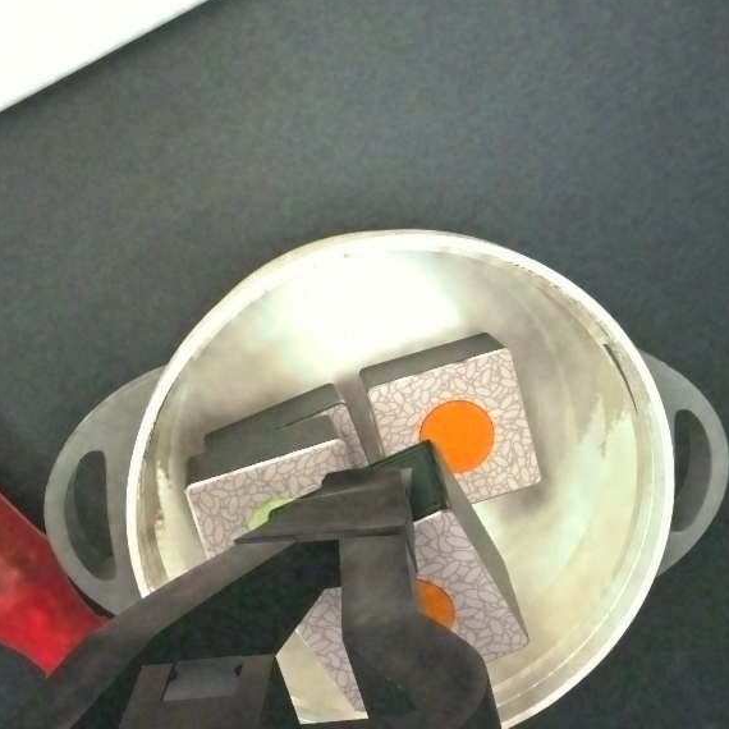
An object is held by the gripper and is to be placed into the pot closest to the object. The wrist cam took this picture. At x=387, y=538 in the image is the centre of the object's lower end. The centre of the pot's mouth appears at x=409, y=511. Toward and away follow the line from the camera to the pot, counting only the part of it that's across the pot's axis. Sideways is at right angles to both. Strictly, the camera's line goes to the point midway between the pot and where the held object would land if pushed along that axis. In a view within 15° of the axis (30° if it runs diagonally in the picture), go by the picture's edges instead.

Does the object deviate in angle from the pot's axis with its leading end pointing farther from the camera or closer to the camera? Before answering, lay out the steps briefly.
Leading end at x=387, y=538
10 mm back along its center line: x=393, y=573
If it were straight, that would be at x=396, y=561
The difference has a component of 11.1 px farther from the camera
At about 4.85 px/mm, that's 11.1 / 4.85 = 2.3 mm
Its tail end leans asin(2.3 / 10) = 13° that way, so its leading end points closer to the camera
Final answer: closer

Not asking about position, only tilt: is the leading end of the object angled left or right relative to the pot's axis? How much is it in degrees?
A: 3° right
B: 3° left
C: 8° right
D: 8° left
C

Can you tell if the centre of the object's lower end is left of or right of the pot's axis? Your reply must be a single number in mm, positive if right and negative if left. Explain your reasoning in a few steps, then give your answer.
Leading end at x=387, y=538, pot at x=409, y=511
Gap along the axis ≈ 9.7 mm
Pushed straight in, it lands at x=380, y=517
Its miss has a component of 29.3 px left
Scale that way ≈ 4.82 px/mm
Offset = 29.3 / 4.82 = 6.1 mm
Final answer: -6.1

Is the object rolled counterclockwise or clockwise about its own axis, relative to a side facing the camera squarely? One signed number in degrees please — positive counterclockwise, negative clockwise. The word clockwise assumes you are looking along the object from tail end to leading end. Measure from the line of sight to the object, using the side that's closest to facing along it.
19

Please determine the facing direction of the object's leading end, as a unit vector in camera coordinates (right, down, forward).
[-0.06, -0.46, 0.89]

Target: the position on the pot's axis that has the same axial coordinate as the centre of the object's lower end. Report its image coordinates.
x=418, y=531

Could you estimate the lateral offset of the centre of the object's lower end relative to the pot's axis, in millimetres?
6.2
